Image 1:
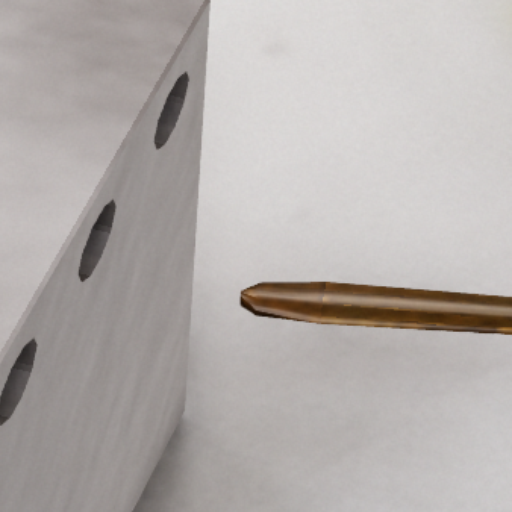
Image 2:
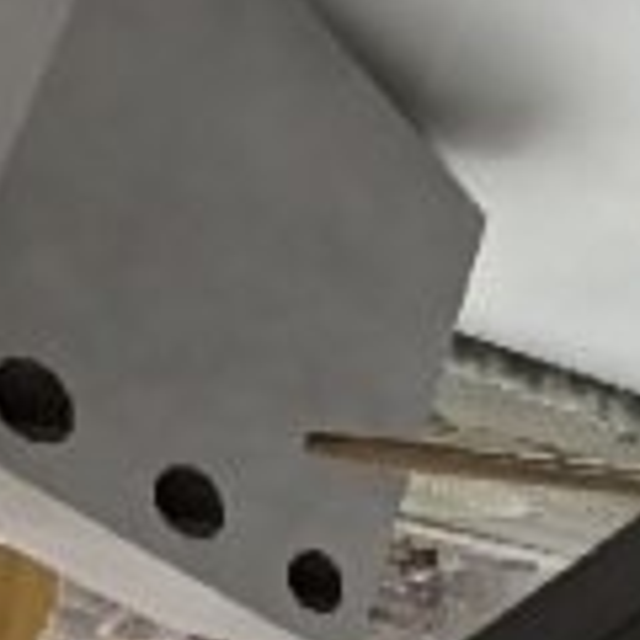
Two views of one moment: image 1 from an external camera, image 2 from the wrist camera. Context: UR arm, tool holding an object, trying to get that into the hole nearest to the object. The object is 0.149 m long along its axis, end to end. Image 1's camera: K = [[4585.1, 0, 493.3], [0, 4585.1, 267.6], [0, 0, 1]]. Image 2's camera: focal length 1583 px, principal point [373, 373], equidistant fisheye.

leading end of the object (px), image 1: [240, 298]
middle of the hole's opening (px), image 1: [97, 241]
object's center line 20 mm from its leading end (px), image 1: [411, 308]
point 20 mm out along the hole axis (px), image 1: [261, 281]
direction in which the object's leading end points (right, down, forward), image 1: [-1.00, -0.06, 0.04]
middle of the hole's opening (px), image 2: [190, 502]
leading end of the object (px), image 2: [310, 444]
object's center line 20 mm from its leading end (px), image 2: [456, 462]
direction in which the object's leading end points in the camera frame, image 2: [-0.70, -0.05, 0.71]
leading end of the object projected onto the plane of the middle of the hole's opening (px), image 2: [187, 429]
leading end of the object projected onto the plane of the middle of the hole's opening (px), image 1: [107, 265]

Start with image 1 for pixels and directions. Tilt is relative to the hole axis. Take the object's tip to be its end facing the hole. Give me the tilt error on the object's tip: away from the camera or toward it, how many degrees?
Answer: Toward the camera, 6°

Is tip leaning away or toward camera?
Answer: toward

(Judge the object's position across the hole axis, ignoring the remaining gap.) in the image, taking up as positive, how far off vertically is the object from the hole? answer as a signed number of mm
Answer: -2.4 mm

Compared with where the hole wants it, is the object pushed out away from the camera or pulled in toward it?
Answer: Pushed out

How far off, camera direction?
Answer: 7.8 mm too far from the camera.

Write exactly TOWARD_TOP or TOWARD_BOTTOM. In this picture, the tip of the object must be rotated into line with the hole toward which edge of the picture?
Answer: TOWARD_TOP

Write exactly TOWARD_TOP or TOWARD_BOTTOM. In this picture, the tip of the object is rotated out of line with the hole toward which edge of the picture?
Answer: TOWARD_BOTTOM
